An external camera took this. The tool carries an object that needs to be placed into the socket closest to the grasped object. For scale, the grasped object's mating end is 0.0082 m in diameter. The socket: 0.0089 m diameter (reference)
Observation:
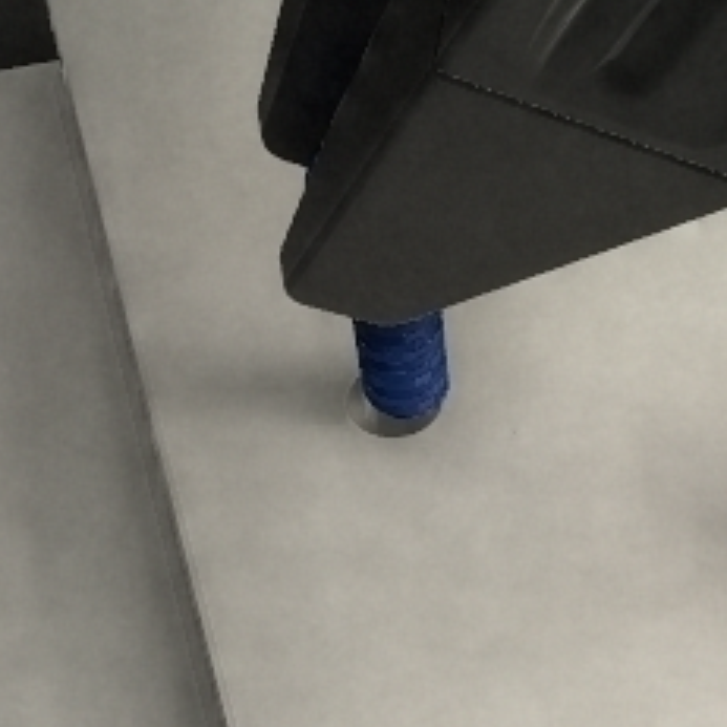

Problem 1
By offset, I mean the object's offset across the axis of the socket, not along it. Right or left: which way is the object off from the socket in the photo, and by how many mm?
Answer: Right, 1 mm
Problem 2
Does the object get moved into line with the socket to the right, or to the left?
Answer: left
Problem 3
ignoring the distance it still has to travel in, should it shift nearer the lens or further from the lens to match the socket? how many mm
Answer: further from the lens, 1 mm
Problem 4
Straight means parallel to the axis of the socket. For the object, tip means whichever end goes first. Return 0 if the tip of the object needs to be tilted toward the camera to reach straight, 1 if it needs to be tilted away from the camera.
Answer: 0
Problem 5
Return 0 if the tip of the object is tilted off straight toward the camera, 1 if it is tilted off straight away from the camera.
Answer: 1
